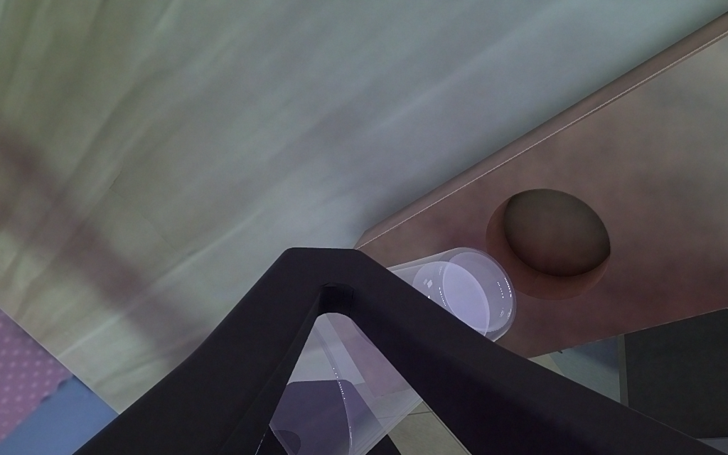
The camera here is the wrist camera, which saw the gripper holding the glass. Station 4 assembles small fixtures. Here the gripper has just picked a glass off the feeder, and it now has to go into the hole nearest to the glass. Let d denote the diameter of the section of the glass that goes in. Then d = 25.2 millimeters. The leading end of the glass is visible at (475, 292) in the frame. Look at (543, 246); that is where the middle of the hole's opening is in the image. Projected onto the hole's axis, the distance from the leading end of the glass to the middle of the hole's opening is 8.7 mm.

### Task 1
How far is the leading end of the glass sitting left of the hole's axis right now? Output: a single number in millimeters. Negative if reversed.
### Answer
13
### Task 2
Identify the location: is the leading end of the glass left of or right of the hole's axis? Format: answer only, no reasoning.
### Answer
left
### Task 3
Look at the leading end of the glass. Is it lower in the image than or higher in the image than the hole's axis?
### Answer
lower
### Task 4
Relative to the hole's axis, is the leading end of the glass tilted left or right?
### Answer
right
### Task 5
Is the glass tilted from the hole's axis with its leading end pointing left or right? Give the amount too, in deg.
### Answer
right, 15°
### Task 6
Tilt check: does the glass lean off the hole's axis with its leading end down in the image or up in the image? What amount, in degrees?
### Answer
down, 2°
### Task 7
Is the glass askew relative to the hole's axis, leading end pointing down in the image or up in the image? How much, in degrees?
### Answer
down, 2°
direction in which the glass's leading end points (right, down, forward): [0.74, -0.21, 0.64]
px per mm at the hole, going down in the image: 3.9
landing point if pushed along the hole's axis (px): (486, 278)
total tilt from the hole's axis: 15°
